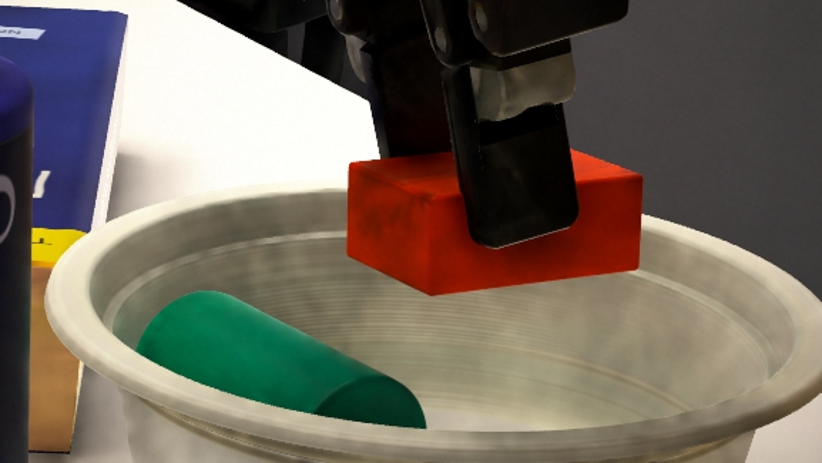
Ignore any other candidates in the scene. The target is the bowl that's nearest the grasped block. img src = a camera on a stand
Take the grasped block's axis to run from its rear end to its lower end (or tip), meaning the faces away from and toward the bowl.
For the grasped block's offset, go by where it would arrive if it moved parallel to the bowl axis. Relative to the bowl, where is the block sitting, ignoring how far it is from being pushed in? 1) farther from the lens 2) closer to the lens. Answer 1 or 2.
1

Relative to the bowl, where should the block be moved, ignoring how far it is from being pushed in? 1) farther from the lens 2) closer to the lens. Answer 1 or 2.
2

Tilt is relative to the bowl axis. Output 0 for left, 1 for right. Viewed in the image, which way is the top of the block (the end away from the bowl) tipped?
0

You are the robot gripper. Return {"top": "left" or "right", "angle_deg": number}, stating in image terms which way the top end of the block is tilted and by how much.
{"top": "left", "angle_deg": 2}

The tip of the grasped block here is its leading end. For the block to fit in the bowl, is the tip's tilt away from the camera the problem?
No

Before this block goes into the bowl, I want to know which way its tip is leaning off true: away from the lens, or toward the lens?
Toward the lens

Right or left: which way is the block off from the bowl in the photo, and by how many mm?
Right, 9.3 mm

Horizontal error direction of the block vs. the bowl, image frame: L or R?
R

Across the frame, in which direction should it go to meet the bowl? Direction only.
left
